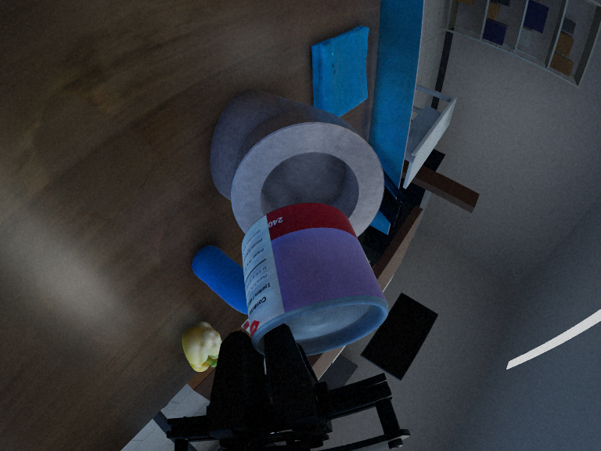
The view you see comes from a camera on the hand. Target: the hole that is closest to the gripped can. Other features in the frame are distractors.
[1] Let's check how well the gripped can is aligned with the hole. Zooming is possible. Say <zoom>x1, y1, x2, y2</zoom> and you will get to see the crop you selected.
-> <zoom>160, 60, 480, 380</zoom>
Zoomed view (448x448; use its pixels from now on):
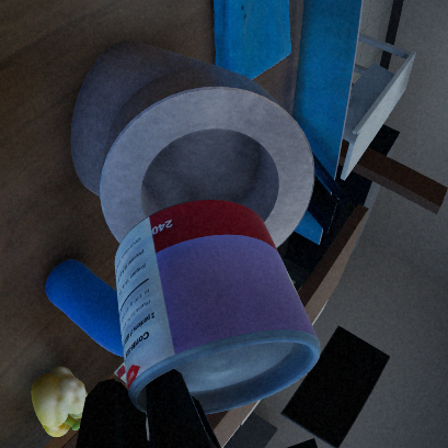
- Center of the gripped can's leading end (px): [192, 255]
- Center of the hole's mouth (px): [211, 194]
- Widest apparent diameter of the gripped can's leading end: 156 px
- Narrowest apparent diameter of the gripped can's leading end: 94 px
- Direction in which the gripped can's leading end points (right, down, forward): [-0.22, -0.74, 0.64]
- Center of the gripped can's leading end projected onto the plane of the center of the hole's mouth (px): [183, 208]
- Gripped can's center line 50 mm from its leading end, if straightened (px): [213, 354]
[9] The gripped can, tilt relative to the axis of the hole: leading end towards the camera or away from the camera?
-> Towards
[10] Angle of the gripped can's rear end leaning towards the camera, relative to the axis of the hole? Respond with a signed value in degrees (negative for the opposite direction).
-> -14
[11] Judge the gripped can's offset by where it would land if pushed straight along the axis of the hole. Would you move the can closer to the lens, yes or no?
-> Yes
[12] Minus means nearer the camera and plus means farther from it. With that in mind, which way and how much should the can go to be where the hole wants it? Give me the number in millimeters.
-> -4 mm
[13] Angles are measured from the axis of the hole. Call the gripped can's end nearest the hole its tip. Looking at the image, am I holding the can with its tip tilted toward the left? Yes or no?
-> Yes
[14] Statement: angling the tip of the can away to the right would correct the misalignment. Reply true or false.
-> true
